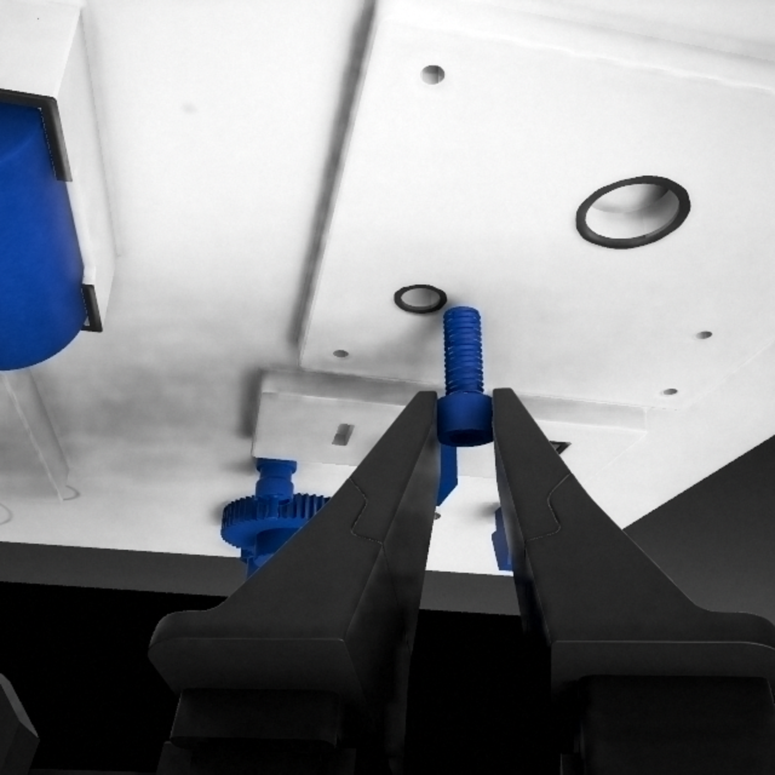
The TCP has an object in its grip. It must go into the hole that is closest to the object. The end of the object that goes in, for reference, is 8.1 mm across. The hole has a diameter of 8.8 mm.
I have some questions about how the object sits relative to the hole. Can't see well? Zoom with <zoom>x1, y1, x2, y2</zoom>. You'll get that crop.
<zoom>330, 220, 560, 450</zoom>
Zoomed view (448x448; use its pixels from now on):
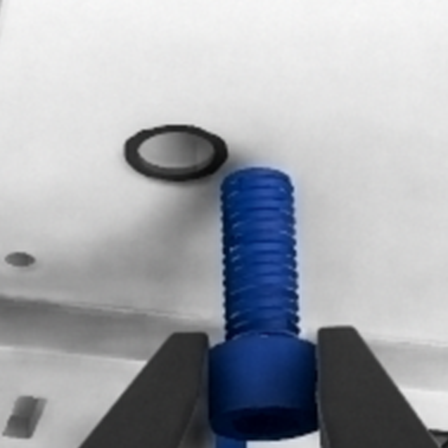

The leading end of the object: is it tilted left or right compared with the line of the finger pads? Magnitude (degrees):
Left, 1°

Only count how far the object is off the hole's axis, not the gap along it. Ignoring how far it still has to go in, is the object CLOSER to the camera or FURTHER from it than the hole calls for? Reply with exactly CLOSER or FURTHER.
CLOSER

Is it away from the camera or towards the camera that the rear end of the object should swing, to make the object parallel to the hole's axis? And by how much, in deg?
Towards, 6°

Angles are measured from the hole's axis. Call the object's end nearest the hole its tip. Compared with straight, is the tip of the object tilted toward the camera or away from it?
The tip is tilted 6° toward the camera.
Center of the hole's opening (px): (176, 153)
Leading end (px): (256, 183)
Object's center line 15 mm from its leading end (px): (261, 308)
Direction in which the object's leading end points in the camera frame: [0.00, -0.93, 0.36]
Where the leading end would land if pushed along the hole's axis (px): (255, 147)
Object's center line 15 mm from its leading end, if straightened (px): (260, 302)
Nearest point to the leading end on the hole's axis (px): (176, 189)
